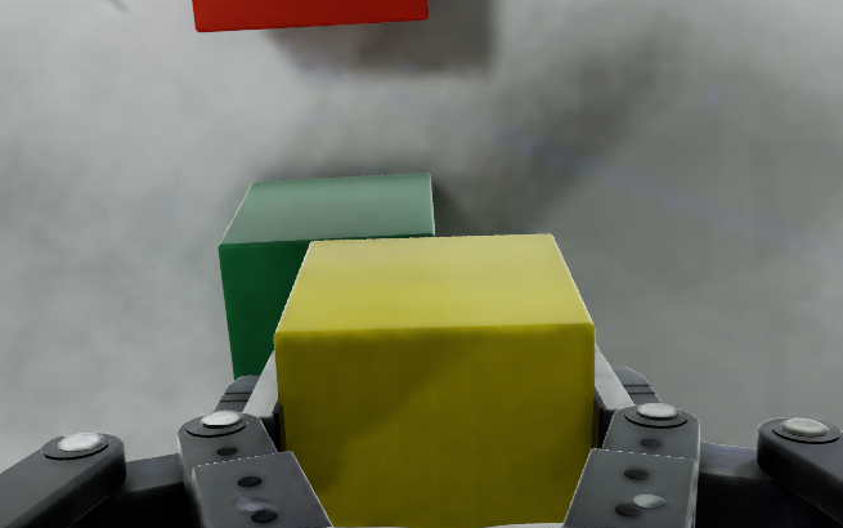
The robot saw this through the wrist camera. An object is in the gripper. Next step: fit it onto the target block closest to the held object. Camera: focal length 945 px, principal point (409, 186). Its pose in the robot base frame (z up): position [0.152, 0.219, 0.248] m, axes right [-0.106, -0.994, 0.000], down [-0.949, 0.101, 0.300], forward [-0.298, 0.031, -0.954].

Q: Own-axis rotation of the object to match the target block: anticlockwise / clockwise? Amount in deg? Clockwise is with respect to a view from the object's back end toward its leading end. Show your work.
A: Across its leading end, its midline runs from (316, 352) to (553, 346)
Matched to the target block, that would run from (316, 354) to (553, 344)
So it's rolled about 1° clockwise
Answer: Anticlockwise, 1 deg
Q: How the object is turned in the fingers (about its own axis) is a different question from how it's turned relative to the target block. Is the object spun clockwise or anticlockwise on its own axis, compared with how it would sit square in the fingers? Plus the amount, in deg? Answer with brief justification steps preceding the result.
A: Across its leading end, its midline runs from (316, 352) to (553, 346)
Square in the fingers, that would run from (316, 351) to (553, 347)
So it's rolled about 0°
Answer: 0 deg
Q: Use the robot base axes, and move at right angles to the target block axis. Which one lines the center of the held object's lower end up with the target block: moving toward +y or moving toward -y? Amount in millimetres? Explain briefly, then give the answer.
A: Move to the right ≈ -22.2 mm, along [-0.17, -0.99, 0.00]
Move further from the camera ≈ 9.7 mm, along [-0.99, 0.17, 0.00]
y: -22.2 × -0.99 + 9.7 × 0.17 = 23.6 mm
Answer: +y, 23.6 mm
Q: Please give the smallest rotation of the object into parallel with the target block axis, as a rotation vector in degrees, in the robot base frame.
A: [0, -4, 0]
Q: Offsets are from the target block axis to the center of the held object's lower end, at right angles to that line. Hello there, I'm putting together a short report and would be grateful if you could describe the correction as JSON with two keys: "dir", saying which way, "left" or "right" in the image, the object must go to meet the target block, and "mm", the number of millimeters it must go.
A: {"dir": "left", "mm": 22.2}
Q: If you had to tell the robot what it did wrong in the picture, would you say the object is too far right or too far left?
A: I'd say it's too far right.
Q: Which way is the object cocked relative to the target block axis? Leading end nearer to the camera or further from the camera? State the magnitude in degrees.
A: Further, 4 deg
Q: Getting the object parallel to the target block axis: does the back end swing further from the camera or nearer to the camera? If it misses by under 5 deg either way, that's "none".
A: none
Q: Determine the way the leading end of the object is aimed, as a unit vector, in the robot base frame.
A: [-0.07, -0.01, -1.00]
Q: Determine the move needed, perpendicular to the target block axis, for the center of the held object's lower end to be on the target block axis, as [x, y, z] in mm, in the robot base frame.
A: [-5.8, 23.5, 0.0]
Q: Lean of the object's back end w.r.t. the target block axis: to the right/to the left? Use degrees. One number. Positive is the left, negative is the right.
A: 1
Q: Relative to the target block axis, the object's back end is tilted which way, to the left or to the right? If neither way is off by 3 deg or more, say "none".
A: none
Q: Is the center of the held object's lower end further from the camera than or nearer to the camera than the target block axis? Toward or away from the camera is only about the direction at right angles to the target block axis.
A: Nearer
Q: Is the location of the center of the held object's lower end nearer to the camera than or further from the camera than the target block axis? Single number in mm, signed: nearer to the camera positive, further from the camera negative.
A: 9.7
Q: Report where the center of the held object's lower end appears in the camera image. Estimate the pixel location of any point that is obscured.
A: (434, 349)
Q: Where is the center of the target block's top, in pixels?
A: (334, 339)
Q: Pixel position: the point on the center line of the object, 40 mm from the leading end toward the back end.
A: (437, 446)
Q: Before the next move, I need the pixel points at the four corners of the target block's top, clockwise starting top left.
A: (215, 245), (436, 233), (445, 427), (239, 437)
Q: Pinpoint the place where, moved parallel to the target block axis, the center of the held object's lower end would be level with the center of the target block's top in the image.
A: (432, 306)
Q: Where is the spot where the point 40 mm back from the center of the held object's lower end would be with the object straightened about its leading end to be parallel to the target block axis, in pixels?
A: (440, 459)
